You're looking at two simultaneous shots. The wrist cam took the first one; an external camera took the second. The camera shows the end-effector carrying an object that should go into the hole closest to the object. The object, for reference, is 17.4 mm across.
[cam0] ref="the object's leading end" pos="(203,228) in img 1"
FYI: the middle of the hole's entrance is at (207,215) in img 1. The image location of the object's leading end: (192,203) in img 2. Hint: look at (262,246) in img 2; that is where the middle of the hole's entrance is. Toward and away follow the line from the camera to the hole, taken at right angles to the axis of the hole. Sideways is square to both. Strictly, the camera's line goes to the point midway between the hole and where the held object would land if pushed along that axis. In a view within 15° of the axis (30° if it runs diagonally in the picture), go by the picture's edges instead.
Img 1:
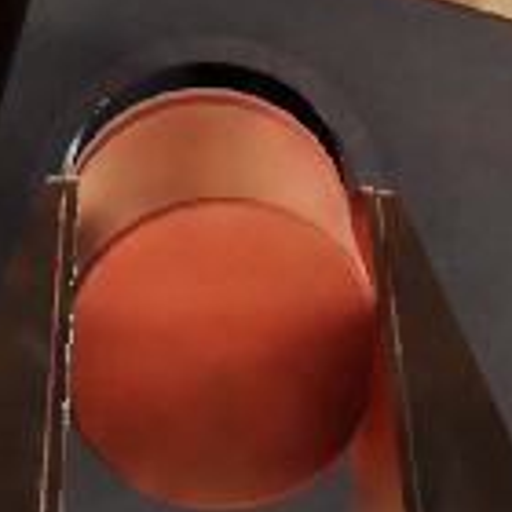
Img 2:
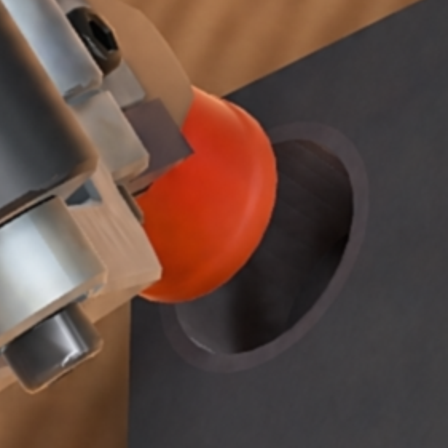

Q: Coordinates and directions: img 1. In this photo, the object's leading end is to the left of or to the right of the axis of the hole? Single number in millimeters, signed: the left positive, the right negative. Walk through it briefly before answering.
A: Leading end at (203,228), hole at (207,215)
Gap along the axis ≈ 8.6 mm
Pushed straight in, it lands at (203,214)
Its miss has a component of 4.4 px to the left
Scale that way ≈ 15.54 px/mm
Offset = 4.4 / 15.54 = 0.3 mm
Answer: 0.3
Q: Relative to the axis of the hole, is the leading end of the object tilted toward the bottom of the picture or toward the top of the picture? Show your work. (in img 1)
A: Leading end at (203,228)
20 mm back along its center line: (217,334)
If it were straight, that would be at (205,270)
The difference has a component of 65.2 px toward the bottom of the picture
At about 19.6 px/mm, that's 65.2 / 19.6 = 3.3 mm
Its tail end leans asin(3.3 / 20) = 9° that way, so its leading end points toward the top of the picture
Answer: up
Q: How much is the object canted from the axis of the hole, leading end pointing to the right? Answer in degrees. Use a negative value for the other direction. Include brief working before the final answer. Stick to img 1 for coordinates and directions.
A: Leading end at (203,228)
20 mm back along its center line: (217,334)
If it were straight, that would be at (205,270)
The difference has a component of 12.3 px to the right
At about 19.76 px/mm, that's 12.3 / 19.76 = 0.6 mm
Its tail end leans asin(0.6 / 20) = 2° that way, so its leading end points to the left
Answer: -2
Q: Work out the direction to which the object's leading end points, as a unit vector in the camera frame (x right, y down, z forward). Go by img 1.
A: [-0.03, -0.24, 0.97]
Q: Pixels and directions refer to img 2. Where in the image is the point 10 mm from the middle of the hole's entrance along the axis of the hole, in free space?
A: (183,194)
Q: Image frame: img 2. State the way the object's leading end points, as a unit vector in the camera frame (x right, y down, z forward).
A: [0.57, 0.28, 0.77]
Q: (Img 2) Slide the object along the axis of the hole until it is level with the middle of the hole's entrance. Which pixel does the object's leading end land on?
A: (259,247)
